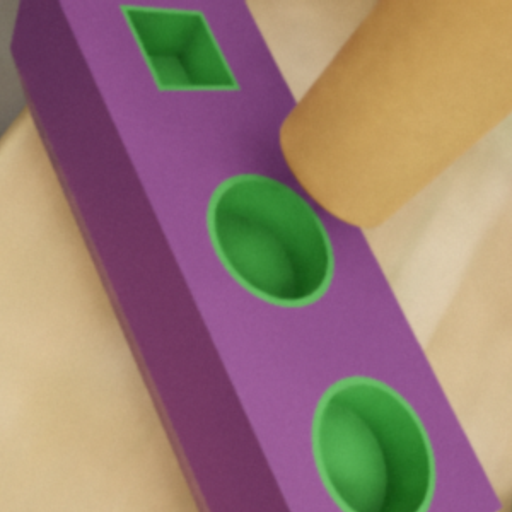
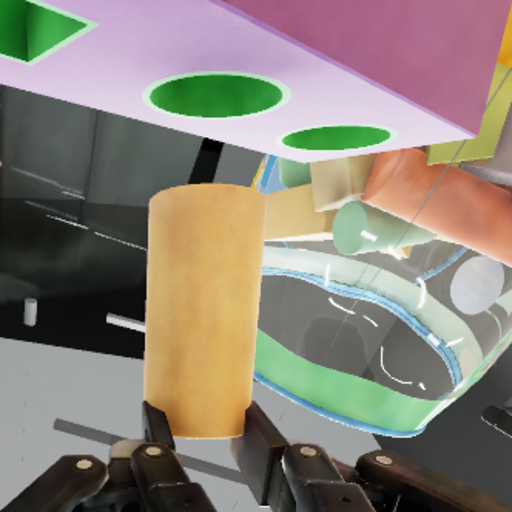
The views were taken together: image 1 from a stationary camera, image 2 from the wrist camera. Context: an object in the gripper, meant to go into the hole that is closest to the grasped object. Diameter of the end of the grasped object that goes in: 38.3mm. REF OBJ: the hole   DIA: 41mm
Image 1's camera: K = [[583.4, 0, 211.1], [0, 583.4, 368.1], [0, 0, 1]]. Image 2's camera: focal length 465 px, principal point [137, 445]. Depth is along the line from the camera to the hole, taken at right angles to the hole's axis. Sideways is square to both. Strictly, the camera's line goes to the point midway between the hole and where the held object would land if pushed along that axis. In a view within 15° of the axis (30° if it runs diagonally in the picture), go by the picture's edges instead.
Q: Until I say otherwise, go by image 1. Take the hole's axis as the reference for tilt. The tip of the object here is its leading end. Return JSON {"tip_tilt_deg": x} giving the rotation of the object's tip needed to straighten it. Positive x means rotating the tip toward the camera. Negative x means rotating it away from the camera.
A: {"tip_tilt_deg": -8}

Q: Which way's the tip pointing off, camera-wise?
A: Toward the camera.

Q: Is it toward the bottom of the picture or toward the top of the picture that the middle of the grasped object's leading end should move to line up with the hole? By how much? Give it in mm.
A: down, 1.5 mm

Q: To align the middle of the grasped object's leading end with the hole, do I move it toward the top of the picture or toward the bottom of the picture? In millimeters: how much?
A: down, 1.5 mm

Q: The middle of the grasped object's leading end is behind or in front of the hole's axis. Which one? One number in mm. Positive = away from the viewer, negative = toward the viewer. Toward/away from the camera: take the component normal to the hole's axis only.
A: 3.9

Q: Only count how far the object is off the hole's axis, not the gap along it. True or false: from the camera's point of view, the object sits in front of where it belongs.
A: False

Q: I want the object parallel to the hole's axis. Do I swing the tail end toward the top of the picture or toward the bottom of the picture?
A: down

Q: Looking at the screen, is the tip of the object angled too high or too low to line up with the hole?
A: Too low

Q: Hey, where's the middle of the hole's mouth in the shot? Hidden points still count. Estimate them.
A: [273, 238]

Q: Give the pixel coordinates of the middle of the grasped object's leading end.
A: [334, 172]

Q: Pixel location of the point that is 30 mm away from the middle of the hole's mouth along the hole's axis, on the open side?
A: [335, 179]

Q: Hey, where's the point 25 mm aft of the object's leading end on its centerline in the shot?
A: [405, 99]

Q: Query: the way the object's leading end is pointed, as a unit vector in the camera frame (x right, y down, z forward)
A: [-0.51, 0.44, 0.74]

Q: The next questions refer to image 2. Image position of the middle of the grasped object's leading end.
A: [207, 200]

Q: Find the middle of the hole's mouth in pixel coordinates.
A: [215, 98]

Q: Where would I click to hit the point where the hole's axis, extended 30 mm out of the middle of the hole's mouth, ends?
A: [206, 206]

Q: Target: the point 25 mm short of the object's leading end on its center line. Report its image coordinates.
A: [203, 282]

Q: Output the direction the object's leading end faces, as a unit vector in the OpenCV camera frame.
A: [0.02, -0.97, -0.23]

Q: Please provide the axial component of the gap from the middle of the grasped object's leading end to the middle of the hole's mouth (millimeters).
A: 28.7 mm

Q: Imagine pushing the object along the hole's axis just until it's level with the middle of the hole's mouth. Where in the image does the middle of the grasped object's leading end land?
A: [215, 94]

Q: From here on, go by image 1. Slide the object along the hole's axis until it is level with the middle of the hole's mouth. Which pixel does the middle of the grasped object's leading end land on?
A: [276, 228]
